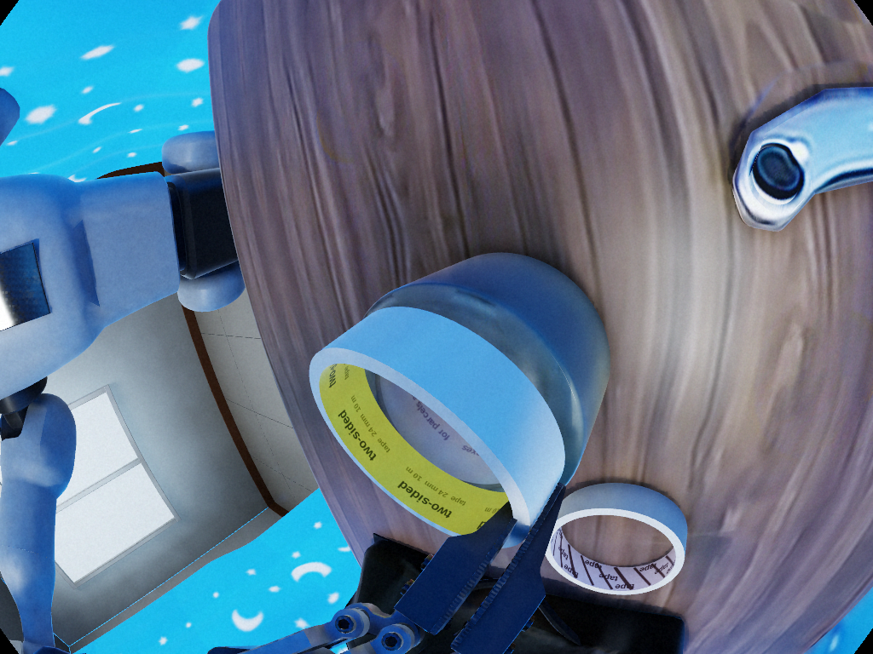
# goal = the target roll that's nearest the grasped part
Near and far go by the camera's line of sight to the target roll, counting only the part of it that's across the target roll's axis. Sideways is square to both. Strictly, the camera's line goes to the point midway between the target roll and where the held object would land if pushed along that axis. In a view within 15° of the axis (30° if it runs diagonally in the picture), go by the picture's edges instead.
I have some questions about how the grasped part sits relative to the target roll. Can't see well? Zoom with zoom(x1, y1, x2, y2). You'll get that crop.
zoom(240, 100, 780, 640)
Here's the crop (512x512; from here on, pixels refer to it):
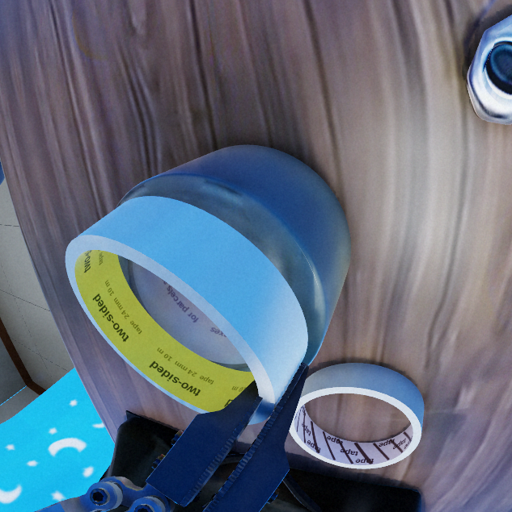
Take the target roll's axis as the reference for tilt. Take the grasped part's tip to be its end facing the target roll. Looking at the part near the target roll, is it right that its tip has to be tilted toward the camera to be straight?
No
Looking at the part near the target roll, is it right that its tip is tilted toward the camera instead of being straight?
Yes
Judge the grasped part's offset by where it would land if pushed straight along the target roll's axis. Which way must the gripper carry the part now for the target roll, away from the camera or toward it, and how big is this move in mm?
Away from the camera, 13 mm.
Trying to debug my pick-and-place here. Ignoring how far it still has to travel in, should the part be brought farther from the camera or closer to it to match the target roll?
Farther
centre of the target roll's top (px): [197, 300]
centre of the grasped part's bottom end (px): [194, 302]
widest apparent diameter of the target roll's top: 251 px
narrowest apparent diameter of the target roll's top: 181 px
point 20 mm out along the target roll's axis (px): [172, 325]
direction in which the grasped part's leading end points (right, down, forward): [0.59, -0.51, 0.62]
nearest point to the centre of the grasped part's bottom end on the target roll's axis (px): [179, 317]
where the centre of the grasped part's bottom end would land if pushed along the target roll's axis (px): [212, 284]
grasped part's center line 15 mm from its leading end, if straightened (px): [172, 323]
